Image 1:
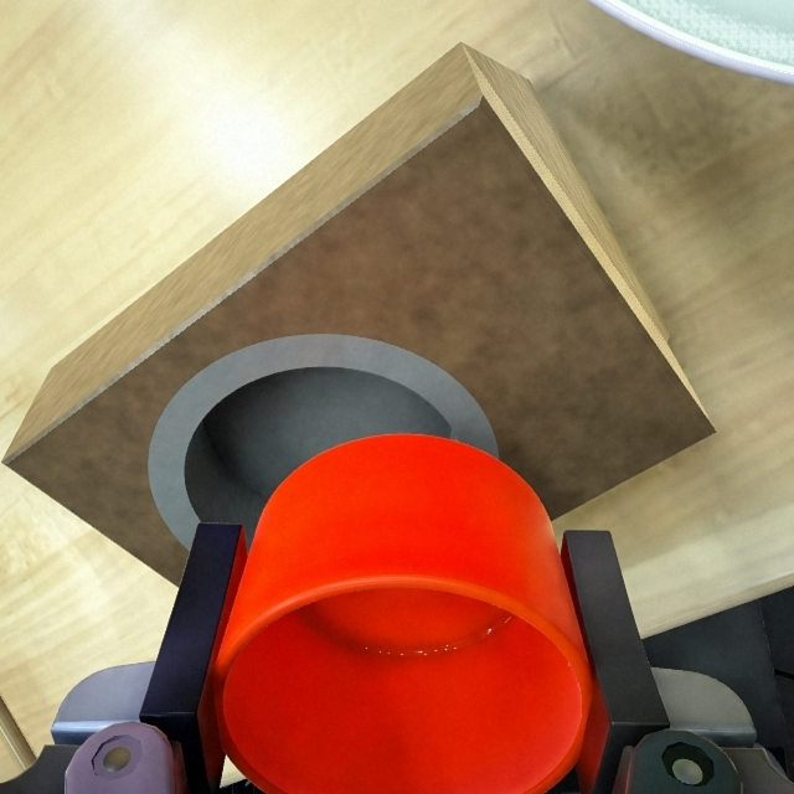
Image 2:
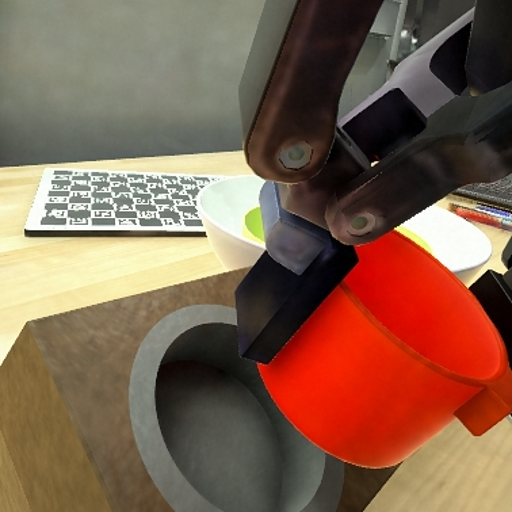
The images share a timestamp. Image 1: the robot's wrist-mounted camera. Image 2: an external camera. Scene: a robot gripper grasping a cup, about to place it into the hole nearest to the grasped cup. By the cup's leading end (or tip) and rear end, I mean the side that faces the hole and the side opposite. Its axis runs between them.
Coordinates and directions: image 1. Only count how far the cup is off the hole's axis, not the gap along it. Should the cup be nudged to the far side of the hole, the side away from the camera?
Yes

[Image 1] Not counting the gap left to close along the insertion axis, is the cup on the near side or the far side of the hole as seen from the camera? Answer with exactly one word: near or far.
near

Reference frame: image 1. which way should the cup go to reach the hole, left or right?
left

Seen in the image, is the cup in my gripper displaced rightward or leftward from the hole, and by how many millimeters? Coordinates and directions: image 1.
Rightward, 14.2 mm

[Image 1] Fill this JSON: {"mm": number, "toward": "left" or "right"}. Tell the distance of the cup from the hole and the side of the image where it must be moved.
{"mm": 14.2, "toward": "left"}

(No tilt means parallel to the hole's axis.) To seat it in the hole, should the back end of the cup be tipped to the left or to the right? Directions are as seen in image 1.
right

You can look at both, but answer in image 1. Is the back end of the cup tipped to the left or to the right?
left

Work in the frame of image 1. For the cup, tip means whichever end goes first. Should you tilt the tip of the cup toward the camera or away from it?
toward

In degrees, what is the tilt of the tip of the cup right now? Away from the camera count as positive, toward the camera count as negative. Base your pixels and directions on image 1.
+4°
